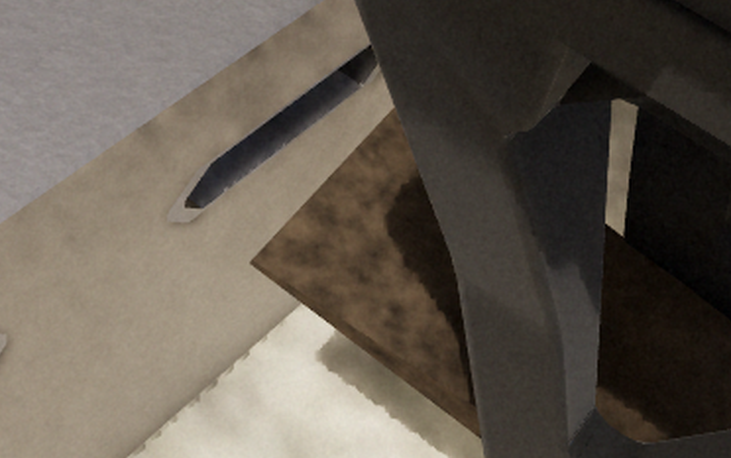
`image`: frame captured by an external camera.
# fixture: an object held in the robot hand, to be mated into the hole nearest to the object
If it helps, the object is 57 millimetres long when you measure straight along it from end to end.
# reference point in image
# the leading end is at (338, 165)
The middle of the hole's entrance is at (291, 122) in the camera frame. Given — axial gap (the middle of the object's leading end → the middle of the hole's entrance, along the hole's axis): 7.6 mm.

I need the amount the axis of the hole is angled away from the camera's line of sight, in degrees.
70
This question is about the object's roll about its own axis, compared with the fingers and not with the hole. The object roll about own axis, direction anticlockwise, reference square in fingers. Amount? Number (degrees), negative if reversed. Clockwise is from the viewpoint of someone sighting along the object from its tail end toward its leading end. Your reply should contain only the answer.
5
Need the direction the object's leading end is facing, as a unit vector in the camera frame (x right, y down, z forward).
[-0.74, -0.62, 0.26]
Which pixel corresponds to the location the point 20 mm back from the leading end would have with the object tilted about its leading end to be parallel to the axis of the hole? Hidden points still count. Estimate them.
(482, 272)
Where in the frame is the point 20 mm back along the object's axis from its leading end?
(480, 278)
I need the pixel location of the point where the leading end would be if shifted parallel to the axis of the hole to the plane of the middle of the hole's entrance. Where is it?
(288, 128)
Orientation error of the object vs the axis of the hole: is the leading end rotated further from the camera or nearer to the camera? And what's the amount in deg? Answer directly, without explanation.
11° nearer
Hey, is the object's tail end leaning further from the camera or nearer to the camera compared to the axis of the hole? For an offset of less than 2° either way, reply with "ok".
Further
